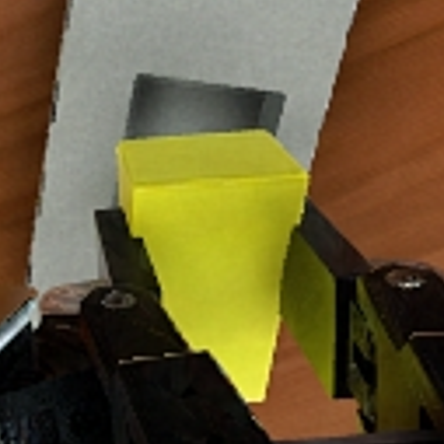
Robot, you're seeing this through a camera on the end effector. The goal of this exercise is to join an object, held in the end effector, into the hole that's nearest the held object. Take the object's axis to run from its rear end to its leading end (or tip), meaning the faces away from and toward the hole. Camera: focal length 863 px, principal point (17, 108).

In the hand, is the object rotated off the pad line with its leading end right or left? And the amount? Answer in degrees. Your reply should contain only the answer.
0°
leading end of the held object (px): (194, 271)
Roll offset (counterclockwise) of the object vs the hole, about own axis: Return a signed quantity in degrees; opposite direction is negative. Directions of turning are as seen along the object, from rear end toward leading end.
+11
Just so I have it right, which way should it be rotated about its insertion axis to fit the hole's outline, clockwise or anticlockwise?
Clockwise
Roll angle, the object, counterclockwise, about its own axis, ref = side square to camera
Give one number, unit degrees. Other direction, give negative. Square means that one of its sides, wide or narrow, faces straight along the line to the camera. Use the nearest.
-20
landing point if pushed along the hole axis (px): (181, 210)
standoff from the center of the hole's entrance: 25.6 mm
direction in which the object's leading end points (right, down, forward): [0.00, -0.26, 0.96]
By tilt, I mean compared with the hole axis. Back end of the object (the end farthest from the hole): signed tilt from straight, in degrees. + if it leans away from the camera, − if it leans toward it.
-6°
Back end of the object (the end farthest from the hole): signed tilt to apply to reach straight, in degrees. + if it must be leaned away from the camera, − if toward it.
6°
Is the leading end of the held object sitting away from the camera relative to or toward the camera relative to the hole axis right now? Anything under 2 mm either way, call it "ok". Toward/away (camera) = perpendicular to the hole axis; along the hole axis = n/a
ok
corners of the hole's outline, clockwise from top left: (136, 72), (286, 93), (224, 329), (91, 309)
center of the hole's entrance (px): (183, 208)
